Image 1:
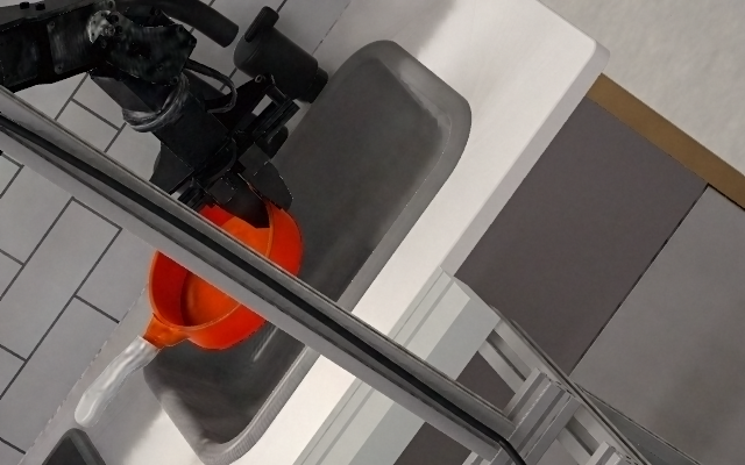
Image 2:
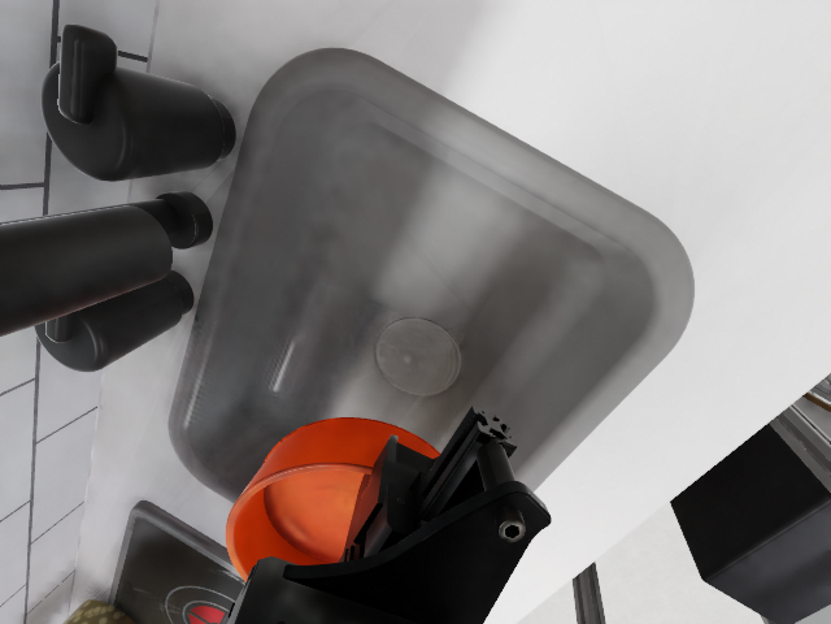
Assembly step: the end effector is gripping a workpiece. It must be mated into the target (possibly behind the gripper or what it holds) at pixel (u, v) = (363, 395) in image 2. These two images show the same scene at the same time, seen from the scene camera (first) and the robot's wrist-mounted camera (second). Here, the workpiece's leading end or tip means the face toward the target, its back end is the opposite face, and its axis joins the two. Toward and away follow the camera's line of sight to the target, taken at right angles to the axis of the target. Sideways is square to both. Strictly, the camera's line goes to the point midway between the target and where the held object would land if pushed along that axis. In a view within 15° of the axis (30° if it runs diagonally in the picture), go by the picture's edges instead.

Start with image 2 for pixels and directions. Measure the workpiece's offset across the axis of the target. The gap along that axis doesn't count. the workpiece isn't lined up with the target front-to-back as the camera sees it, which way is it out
back, away from the camera
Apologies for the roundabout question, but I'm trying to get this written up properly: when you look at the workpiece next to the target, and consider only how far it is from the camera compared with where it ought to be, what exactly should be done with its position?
Move it closer to the camera
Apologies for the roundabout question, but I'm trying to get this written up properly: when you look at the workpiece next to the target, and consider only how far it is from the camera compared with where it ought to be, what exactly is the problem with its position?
It's too far from the camera
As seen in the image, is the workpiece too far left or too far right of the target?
Too far right
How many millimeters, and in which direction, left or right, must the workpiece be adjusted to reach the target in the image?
19.3 mm, left
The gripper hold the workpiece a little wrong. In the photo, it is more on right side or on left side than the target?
Right side
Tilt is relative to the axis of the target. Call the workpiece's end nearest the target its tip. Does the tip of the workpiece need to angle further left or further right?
Further right
